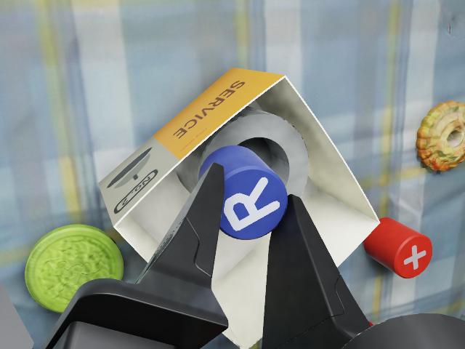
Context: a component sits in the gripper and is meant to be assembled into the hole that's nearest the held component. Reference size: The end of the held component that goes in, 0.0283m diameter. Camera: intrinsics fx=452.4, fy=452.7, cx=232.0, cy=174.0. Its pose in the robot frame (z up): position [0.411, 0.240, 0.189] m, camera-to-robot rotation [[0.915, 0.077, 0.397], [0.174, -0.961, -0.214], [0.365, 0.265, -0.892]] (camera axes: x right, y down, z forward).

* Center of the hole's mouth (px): [256, 174]
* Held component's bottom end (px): [231, 178]
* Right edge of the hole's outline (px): [289, 170]
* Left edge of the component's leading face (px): [197, 180]
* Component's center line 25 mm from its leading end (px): [247, 201]
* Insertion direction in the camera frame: [-0.37, -0.27, 0.89]
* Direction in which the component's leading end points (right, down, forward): [-0.22, -0.32, 0.92]
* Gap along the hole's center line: 5.6 mm
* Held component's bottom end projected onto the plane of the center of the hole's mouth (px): [226, 174]

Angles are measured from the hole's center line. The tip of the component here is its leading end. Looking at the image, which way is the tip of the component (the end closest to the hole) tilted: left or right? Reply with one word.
right

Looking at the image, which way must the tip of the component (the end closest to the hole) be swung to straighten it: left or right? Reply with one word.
left

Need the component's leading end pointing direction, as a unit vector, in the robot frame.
[0.14, 0.07, -0.99]

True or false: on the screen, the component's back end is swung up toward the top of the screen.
False

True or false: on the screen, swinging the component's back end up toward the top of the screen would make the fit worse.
False

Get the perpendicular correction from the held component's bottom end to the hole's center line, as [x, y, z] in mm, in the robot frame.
[13.5, 1.2, 0.0]

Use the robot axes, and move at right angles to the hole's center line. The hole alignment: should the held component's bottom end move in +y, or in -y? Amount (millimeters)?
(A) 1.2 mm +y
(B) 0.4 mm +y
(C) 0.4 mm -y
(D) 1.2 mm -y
A
